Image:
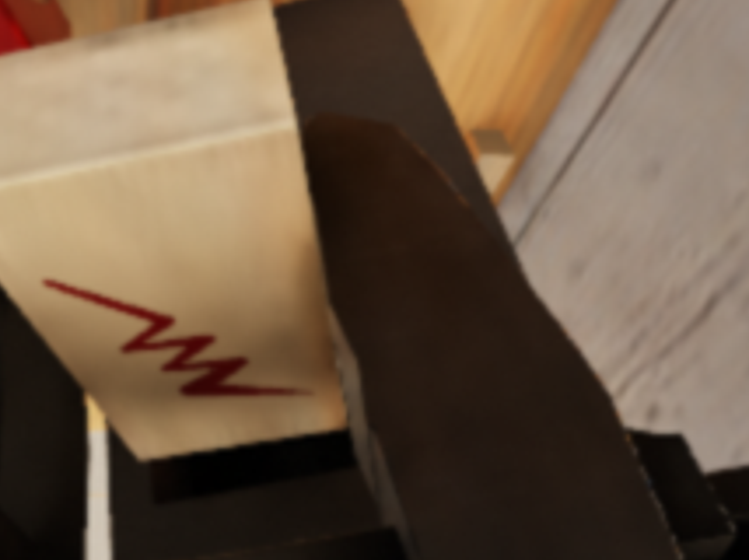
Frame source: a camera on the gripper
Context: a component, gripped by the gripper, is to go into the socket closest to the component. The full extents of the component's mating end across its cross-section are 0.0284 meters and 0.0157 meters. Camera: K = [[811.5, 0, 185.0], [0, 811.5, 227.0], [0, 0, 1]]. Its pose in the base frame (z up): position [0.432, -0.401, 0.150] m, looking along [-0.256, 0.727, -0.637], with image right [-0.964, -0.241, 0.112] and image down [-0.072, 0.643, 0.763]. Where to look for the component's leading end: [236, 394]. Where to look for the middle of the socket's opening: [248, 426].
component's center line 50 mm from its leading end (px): [145, 173]
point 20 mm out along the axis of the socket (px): [221, 362]
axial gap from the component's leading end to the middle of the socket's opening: 10.5 mm
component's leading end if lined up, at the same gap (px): [235, 394]
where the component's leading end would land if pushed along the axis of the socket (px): [249, 425]
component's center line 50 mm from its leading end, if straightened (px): [132, 151]

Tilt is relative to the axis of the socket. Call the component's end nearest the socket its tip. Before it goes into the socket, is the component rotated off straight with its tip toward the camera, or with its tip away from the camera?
It's rotated with its tip away from the camera.

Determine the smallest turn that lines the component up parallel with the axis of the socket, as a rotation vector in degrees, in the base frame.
[3, 2, 1]

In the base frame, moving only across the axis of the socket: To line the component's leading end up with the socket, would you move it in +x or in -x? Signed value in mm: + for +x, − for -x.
0.1

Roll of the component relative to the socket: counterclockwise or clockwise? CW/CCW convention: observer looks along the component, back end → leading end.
clockwise

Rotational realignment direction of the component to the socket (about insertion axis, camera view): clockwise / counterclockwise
counterclockwise

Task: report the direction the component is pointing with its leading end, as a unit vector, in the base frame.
[-0.45, 0.89, -0.06]
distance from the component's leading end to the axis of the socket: 0.2 mm
